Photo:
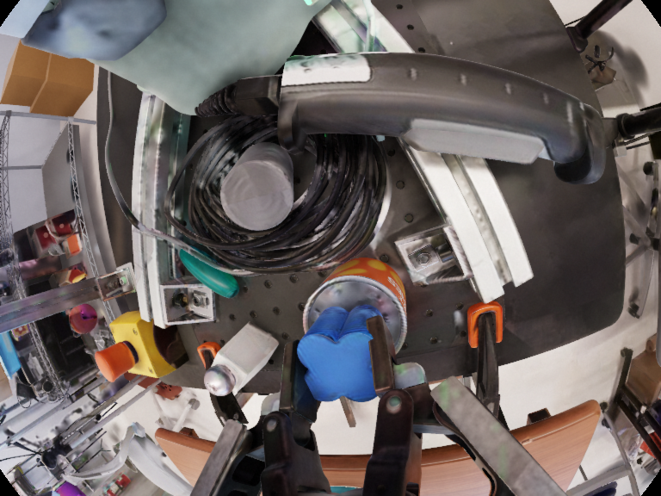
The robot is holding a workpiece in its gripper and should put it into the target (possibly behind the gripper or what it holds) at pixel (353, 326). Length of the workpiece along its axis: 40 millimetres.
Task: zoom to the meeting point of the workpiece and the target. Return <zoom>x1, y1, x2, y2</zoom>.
<zoom>240, 240, 440, 440</zoom>
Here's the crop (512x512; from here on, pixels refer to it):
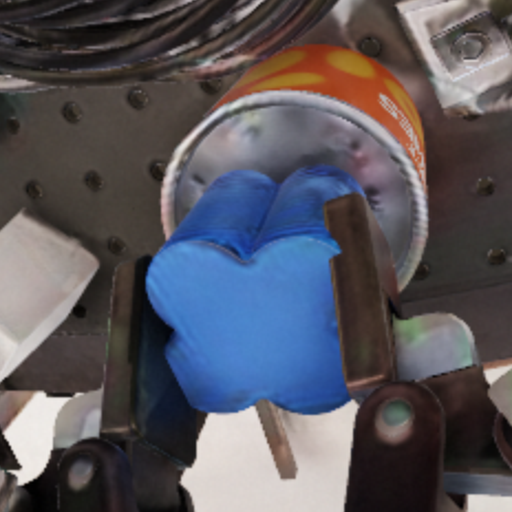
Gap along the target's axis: 0.9 cm
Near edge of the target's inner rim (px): [326, 112]
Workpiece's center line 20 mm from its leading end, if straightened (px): [270, 290]
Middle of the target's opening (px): [290, 222]

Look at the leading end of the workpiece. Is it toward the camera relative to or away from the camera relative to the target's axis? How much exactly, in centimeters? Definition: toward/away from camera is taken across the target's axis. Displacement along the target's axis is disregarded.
0.1 cm away
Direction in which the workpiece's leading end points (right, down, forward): [0.21, -0.09, 0.97]

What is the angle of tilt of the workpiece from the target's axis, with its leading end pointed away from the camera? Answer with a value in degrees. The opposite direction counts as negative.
+5
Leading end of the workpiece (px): [287, 243]
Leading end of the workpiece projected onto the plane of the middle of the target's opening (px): [293, 225]
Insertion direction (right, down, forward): [0.23, -0.17, 0.96]
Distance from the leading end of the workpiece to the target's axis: 0.1 cm
